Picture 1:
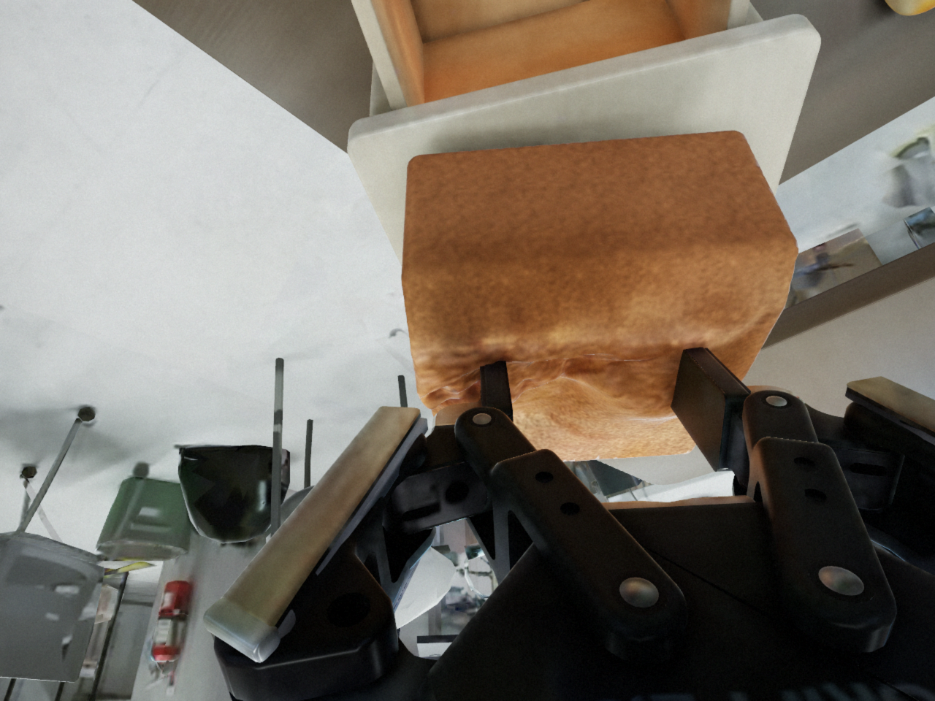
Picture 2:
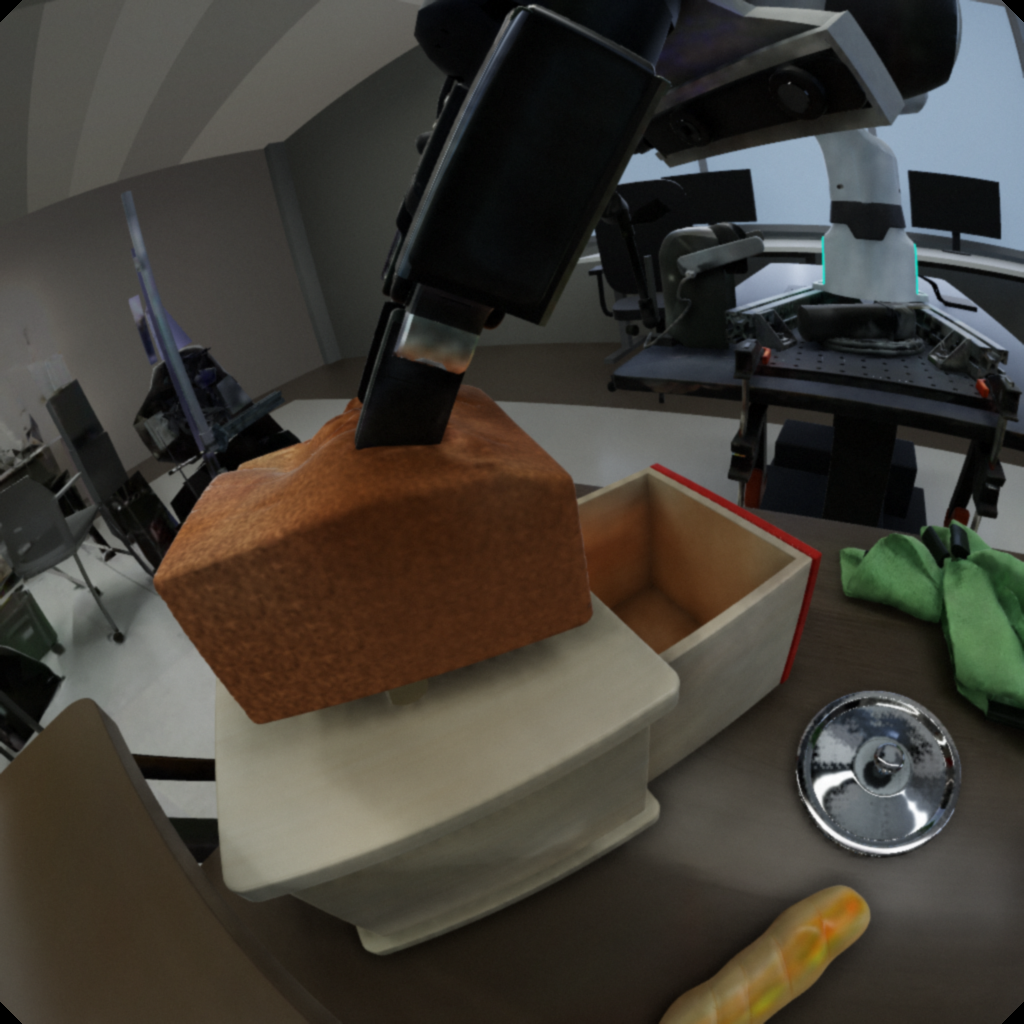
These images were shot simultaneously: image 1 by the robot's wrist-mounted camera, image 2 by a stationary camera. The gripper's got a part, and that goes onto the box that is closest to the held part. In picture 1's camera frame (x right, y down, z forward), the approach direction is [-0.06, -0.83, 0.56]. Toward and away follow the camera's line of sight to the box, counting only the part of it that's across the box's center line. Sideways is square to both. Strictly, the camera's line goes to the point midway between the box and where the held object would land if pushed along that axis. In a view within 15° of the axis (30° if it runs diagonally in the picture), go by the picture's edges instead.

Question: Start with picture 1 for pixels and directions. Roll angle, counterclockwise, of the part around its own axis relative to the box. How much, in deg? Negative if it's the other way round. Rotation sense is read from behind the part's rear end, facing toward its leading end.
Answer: -9.3
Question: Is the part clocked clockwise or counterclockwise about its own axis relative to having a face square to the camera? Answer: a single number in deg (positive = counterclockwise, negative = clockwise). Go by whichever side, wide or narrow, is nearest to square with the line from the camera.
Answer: -11.2
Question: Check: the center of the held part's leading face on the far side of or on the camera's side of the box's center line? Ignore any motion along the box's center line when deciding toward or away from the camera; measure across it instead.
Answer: Camera's side
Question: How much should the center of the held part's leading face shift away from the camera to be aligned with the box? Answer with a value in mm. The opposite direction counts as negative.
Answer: 15.3
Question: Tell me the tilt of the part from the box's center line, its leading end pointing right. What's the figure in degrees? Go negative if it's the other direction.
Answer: 1.0
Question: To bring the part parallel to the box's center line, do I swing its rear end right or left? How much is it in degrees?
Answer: 1.0 deg right
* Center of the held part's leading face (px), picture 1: [559, 262]
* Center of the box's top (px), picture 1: [581, 255]
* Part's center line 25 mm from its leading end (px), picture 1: [568, 314]
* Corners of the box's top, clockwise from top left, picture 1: [339, 141], [831, 24], [736, 328], [452, 375]
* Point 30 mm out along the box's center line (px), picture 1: [595, 312]
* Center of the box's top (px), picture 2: [386, 646]
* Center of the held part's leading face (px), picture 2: [402, 587]
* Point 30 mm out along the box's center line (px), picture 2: [355, 585]
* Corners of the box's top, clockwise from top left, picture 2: [219, 609], [490, 493], [690, 682], [223, 897]
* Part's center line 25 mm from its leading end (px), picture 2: [379, 531]
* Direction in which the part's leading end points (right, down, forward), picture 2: [0.19, 0.84, 0.50]
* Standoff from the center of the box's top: 14.4 mm
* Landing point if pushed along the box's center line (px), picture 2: [414, 615]
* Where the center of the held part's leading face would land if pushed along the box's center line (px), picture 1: [553, 235]
